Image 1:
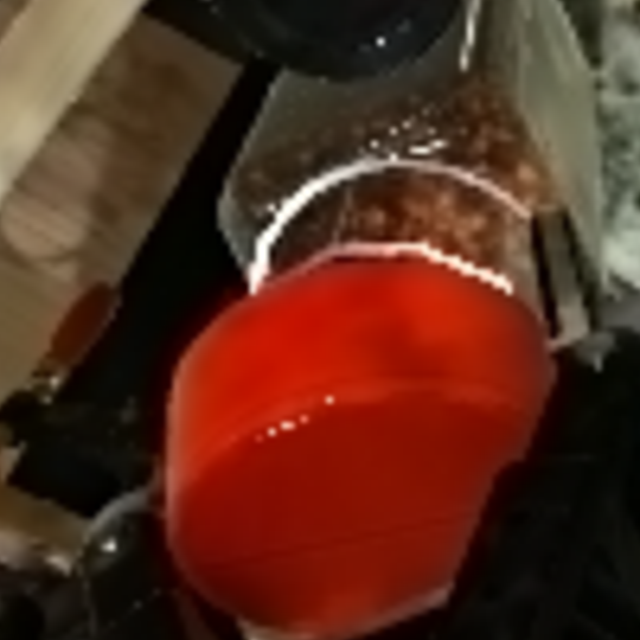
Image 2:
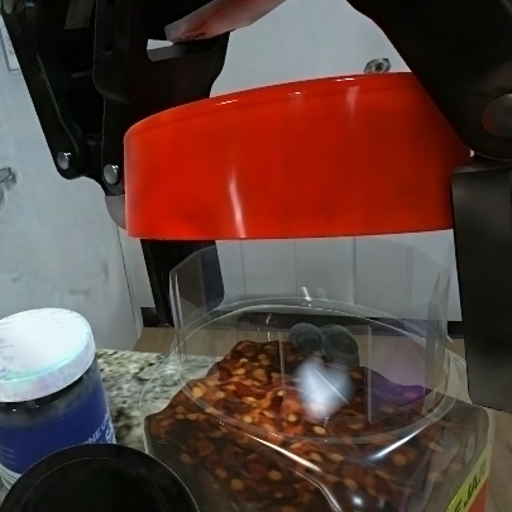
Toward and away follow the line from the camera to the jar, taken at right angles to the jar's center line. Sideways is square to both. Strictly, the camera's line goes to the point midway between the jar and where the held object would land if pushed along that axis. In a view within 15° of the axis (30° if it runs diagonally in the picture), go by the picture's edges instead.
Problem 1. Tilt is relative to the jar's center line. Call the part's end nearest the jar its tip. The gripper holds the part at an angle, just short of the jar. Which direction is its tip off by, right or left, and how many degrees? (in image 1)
Left, 14 degrees

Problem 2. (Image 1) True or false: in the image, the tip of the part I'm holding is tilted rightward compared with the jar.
False

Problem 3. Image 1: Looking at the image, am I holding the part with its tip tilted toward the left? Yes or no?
Yes

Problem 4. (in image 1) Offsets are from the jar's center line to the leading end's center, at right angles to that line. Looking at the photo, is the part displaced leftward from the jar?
Yes

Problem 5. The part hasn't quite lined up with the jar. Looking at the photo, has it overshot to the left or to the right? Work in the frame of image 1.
It has overshot to the left.

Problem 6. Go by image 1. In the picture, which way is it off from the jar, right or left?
left

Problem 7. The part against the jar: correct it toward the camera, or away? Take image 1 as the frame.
away

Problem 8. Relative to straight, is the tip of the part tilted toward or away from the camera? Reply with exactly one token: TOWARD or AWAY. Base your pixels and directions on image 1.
TOWARD
